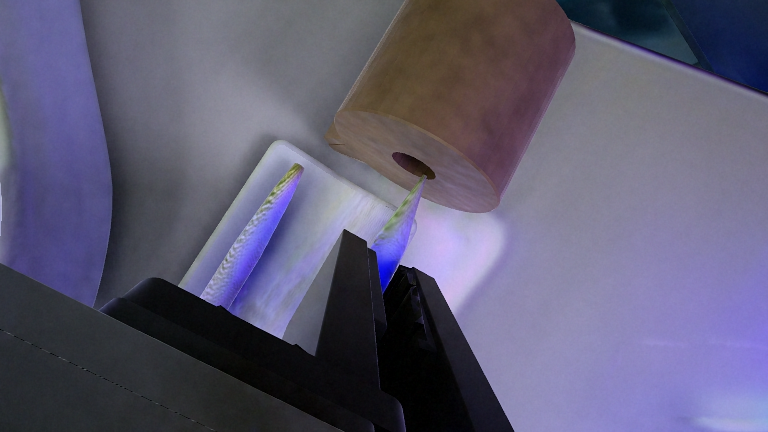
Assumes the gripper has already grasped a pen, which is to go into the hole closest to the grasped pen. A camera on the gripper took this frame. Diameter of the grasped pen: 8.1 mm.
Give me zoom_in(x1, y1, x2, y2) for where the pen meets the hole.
zoom_in(340, 130, 500, 290)
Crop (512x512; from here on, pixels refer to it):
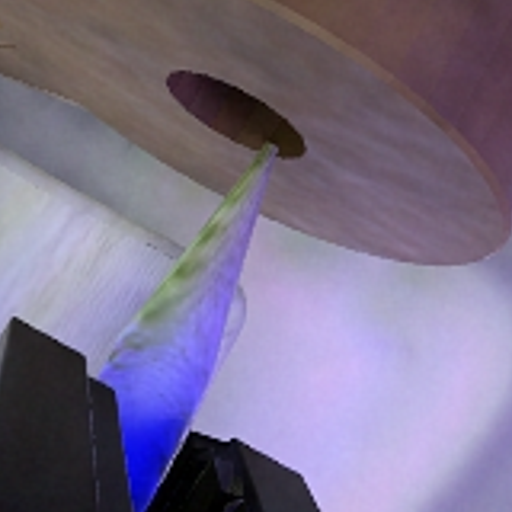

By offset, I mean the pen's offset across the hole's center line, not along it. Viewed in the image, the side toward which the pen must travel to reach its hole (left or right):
Left

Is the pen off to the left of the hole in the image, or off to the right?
It's off to the right.

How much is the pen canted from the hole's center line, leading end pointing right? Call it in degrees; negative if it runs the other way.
-2

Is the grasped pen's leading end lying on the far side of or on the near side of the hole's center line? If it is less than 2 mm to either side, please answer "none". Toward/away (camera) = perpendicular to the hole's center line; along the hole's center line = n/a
none

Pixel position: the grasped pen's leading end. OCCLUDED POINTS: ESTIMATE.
(271, 146)

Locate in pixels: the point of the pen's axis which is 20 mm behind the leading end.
(166, 355)

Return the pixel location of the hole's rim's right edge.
(305, 154)

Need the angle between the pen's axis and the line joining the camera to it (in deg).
69 degrees

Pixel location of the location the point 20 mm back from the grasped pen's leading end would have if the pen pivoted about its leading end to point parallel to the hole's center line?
(157, 353)

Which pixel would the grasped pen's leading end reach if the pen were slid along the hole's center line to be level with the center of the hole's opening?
(276, 136)
